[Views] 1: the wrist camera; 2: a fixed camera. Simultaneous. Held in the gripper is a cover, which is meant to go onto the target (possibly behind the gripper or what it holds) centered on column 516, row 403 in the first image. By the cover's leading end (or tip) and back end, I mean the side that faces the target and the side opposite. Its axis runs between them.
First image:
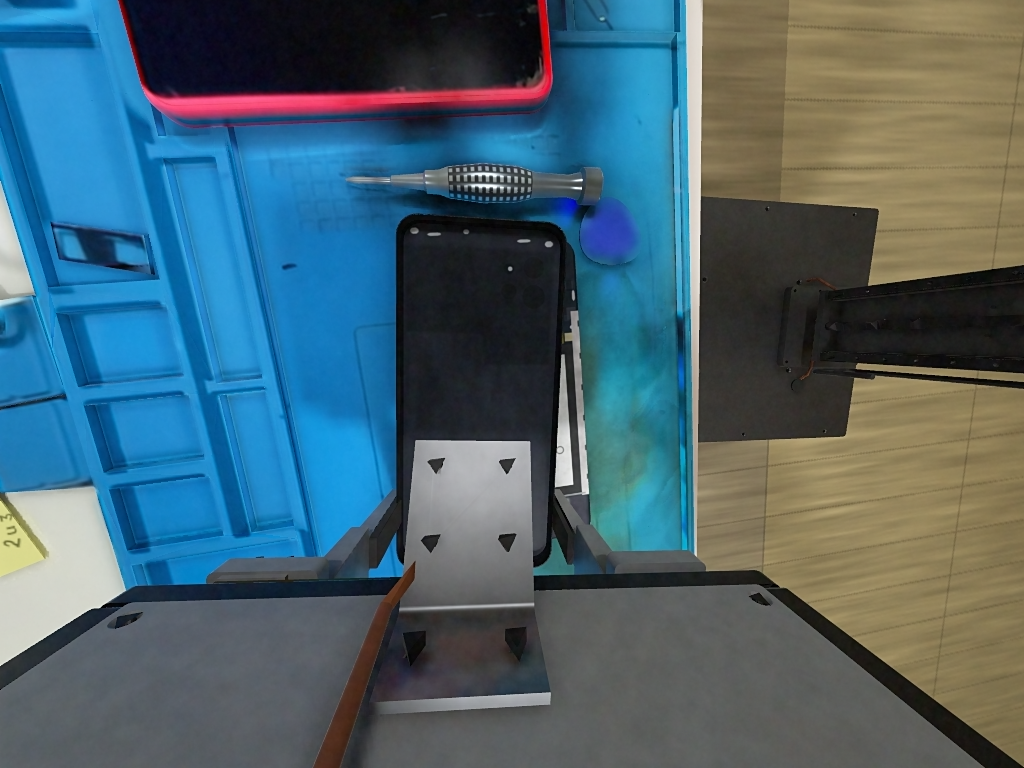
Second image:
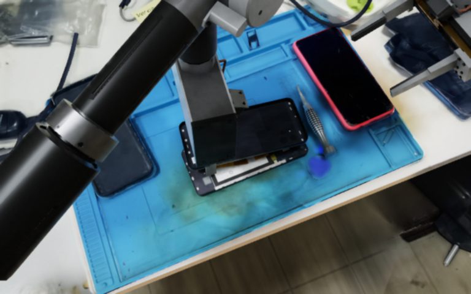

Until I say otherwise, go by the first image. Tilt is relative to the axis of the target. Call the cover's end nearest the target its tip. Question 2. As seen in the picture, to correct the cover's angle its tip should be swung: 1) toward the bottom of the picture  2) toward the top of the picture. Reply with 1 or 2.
2
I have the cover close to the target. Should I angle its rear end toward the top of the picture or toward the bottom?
Bottom
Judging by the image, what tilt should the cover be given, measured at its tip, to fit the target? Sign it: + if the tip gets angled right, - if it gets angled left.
-4°
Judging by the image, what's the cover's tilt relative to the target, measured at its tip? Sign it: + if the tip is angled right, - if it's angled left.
4°
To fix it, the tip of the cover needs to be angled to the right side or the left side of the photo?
It needs to be angled to the left side.
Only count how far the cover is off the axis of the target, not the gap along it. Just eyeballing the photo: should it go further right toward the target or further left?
It should go further right.
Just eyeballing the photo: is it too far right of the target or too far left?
It's too far left.
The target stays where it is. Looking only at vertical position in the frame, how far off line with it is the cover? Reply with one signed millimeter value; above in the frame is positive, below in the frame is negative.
+3.9 mm
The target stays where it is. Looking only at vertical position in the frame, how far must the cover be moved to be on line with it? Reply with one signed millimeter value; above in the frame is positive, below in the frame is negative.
-3.9 mm
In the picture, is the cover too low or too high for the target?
It's too high in the picture.
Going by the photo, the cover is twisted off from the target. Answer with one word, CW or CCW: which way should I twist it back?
CCW
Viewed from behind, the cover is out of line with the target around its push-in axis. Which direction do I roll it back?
Counterclockwise
